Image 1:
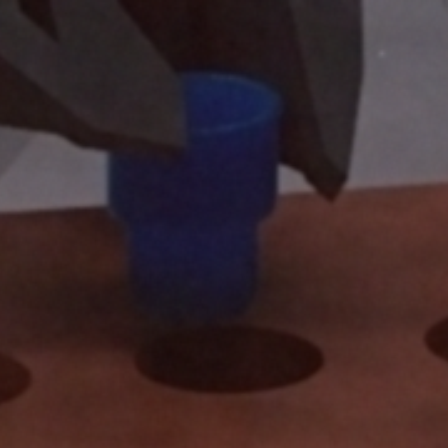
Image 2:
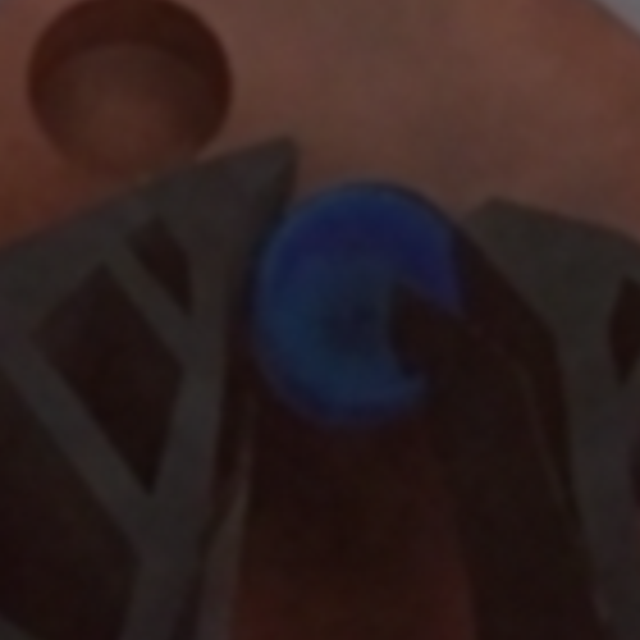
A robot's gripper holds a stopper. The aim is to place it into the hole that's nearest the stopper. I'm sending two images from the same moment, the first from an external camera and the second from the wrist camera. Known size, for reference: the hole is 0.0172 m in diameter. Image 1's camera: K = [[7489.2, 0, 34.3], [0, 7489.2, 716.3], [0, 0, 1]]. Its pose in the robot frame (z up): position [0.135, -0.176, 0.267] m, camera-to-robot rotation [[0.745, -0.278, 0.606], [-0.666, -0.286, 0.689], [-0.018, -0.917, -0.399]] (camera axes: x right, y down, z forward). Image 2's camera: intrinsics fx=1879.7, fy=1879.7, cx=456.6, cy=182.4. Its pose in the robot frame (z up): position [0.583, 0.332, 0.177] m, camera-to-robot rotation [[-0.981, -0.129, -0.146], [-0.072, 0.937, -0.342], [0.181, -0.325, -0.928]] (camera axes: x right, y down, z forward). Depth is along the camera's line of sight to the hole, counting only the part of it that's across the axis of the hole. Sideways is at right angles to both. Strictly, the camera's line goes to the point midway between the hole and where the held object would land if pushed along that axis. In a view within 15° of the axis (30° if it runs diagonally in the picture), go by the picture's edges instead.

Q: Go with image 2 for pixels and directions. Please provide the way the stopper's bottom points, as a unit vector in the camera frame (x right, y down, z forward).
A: [-0.19, 0.33, 0.92]
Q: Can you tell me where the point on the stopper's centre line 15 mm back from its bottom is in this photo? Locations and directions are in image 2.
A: (360, 309)
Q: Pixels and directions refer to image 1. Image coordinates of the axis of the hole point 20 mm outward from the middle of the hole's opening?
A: (227, 149)
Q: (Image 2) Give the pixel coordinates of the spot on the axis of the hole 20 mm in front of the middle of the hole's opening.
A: (412, 204)
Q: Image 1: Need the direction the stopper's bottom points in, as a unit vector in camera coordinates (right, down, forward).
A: [0.02, 0.91, 0.41]
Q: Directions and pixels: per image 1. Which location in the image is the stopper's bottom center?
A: (193, 306)
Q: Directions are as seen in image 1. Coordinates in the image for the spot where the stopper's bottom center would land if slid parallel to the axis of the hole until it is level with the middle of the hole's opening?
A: (193, 329)
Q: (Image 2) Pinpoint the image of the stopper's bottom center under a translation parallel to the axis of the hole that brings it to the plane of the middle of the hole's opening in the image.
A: (331, 365)
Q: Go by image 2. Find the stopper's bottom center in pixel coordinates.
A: (334, 359)
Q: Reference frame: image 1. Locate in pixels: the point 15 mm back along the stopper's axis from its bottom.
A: (191, 150)
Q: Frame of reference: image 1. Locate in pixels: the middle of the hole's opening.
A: (228, 359)
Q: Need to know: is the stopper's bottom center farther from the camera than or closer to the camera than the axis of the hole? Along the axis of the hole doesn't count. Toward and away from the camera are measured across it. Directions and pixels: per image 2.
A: closer
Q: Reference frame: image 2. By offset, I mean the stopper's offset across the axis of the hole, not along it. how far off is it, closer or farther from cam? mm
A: closer, 8 mm
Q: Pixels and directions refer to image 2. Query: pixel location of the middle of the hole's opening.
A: (374, 279)
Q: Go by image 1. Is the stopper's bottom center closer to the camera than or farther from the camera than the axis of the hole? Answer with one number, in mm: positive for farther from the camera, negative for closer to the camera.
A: 8
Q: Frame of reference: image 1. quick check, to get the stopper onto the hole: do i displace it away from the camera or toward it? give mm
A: toward the camera, 8 mm
